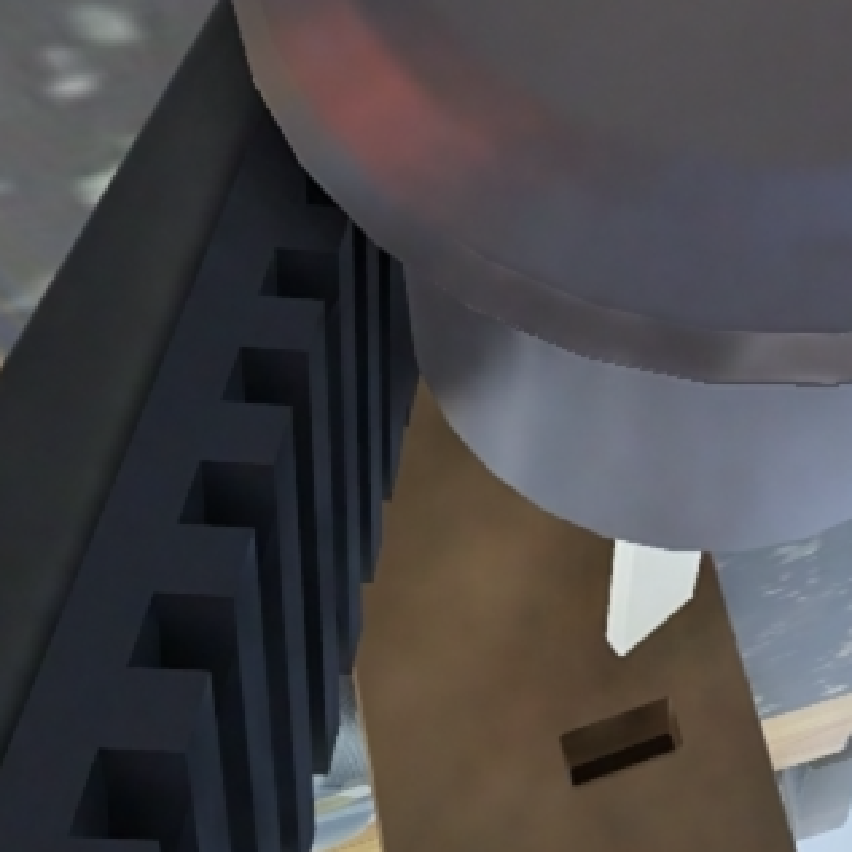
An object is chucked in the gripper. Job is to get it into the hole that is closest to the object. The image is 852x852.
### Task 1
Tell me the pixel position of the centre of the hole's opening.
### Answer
x=621, y=740

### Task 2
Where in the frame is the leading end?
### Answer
x=649, y=616

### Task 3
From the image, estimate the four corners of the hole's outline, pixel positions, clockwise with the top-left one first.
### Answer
x=558, y=735, x=670, y=694, x=684, y=746, x=569, y=788

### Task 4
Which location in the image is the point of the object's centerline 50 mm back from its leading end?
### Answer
x=693, y=339

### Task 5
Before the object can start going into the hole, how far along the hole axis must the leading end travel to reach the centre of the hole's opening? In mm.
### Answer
Hard to tell from nearly end-on: about 0 to 14 mm. A look from the side would help.

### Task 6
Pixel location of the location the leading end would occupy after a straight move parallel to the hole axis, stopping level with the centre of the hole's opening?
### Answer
x=650, y=626

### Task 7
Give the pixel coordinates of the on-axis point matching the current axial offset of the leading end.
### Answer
x=620, y=733

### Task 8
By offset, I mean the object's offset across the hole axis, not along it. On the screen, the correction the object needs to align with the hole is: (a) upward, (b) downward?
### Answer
(b) downward

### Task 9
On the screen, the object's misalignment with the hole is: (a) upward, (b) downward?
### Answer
(a) upward

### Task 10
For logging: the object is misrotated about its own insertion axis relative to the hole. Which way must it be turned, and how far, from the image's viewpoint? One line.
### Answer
clockwise 22 degrees

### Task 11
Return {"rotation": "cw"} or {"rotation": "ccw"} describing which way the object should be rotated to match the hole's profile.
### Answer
{"rotation": "cw"}

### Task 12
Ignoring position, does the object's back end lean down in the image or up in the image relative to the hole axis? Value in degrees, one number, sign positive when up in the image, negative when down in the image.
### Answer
4

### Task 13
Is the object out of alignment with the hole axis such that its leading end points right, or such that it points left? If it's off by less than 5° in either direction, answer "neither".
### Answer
neither

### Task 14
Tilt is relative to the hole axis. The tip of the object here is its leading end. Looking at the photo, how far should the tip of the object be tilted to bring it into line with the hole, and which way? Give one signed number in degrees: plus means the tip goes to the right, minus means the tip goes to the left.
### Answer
3°
